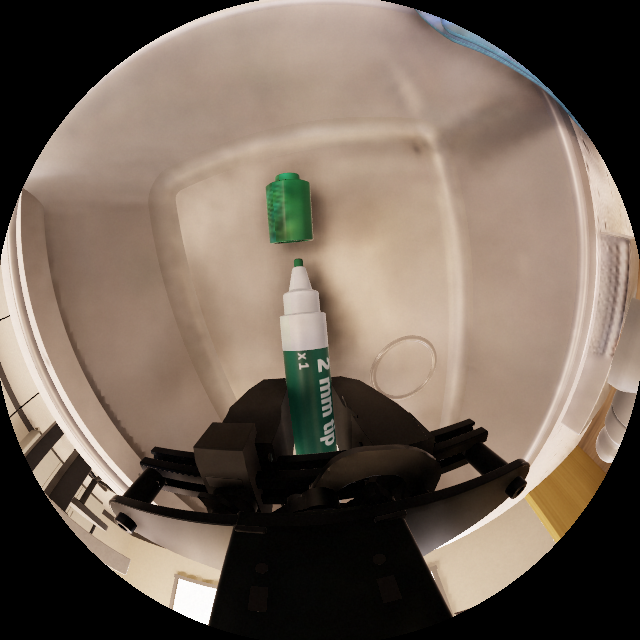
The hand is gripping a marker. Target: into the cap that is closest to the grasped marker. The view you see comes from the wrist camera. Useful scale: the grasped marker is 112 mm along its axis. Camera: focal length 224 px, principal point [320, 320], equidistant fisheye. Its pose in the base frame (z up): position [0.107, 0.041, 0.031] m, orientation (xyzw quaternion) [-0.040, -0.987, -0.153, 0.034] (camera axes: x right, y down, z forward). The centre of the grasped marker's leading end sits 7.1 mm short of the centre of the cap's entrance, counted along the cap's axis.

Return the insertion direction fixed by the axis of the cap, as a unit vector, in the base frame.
[0.00, -1.00, 0.00]

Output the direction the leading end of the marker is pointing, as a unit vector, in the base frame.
[0.00, -0.94, -0.33]

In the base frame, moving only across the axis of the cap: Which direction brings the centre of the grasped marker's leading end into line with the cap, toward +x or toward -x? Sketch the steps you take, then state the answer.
Move to the right ≈ -1.9 mm, along [-1.00, 0.00, -0.03]
Move further from the camera ≈ -0.2 mm, along [0.03, 0.00, -1.00]
x: -1.9 × -1.0 + -0.2 × 0.03 = 1.9 mm
=> +x

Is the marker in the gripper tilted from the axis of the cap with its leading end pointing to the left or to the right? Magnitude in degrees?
1° right

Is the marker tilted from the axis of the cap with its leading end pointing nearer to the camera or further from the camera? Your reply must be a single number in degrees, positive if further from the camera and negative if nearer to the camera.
19

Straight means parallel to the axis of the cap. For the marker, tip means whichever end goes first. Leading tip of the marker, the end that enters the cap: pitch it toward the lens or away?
Toward the lens

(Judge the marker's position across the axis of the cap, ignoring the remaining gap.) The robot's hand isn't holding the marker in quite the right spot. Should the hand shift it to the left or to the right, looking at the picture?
It should shift it to the left.

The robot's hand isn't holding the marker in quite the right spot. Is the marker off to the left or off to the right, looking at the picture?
It's off to the right.
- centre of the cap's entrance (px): [291, 241]
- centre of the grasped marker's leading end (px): [298, 259]
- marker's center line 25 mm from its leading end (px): [303, 322]
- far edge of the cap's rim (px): [292, 242]
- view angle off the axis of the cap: 87°
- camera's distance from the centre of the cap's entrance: 8.9 cm
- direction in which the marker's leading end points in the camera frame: [-0.09, -1.00, 0.03]
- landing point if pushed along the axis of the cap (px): [296, 241]
